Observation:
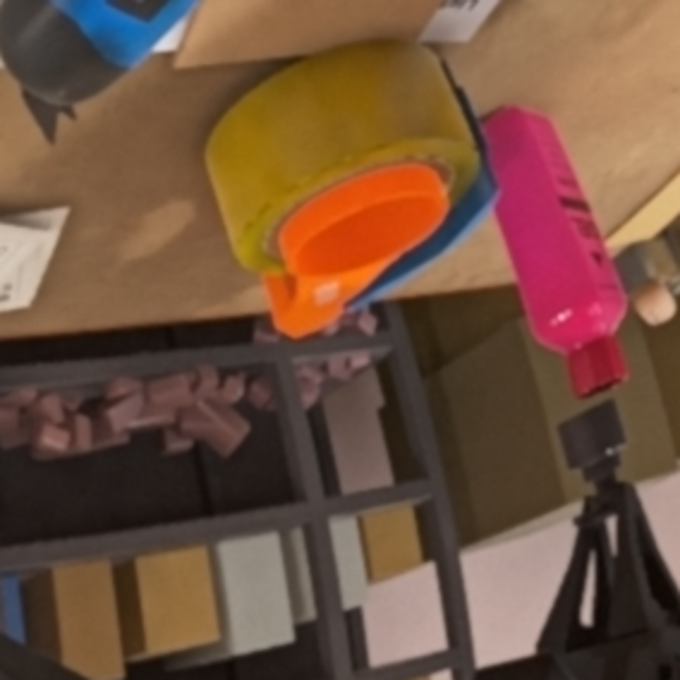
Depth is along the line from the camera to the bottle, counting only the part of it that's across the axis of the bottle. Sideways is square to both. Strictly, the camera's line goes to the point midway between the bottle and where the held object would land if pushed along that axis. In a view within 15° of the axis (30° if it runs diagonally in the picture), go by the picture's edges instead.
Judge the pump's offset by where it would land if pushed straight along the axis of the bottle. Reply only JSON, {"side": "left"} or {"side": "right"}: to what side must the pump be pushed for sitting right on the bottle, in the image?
{"side": "right"}

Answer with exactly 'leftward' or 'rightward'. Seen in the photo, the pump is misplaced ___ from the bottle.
leftward

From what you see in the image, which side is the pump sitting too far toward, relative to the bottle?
The left

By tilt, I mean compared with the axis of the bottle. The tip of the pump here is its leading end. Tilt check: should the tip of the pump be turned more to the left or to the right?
right

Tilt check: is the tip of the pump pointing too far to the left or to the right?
left
